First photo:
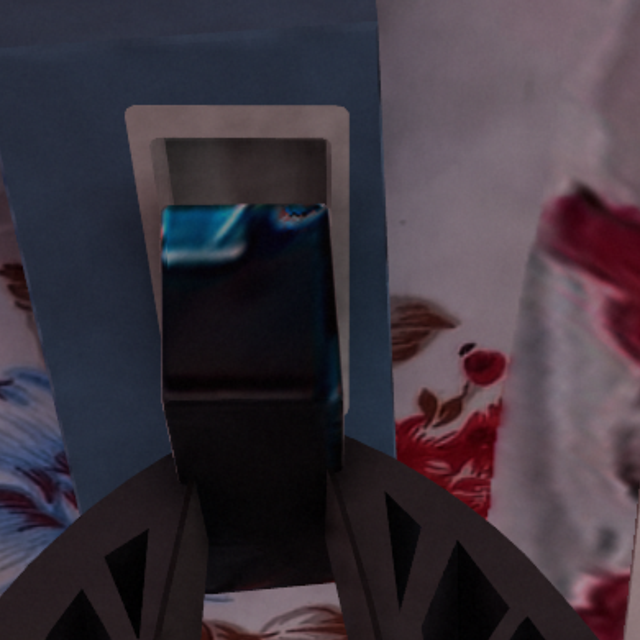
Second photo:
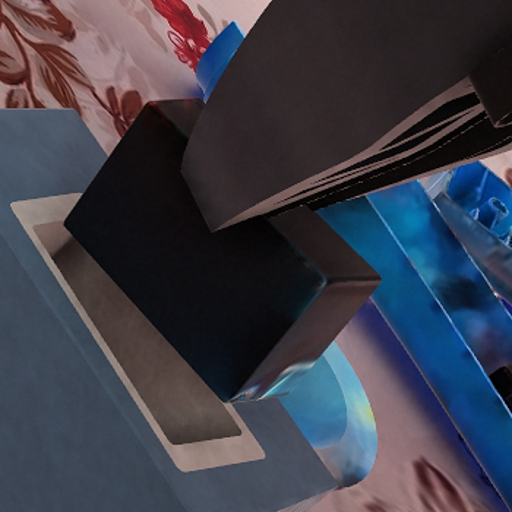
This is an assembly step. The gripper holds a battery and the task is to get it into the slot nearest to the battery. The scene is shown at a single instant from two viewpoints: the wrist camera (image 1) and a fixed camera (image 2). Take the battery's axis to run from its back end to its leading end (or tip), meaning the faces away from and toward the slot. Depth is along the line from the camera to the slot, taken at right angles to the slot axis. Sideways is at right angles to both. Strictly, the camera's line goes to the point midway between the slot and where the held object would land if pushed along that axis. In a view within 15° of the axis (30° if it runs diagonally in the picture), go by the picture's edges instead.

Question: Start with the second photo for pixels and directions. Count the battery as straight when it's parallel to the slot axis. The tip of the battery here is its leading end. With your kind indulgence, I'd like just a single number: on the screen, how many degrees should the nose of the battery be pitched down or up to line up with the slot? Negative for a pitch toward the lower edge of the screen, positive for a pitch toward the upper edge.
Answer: +9.3°
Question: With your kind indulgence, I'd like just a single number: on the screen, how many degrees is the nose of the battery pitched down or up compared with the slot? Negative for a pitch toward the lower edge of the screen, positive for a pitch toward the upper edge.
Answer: -9.3°
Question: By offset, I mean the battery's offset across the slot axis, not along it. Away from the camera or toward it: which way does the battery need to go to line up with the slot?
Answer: away
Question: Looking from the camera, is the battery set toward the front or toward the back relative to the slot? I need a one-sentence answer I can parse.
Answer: It is set toward the front.
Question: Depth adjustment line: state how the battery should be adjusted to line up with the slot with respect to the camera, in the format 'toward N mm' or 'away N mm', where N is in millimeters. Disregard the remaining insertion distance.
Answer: away 0.8 mm
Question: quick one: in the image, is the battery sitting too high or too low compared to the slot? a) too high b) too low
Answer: b
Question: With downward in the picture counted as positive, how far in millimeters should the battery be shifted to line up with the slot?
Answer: -1.5 mm
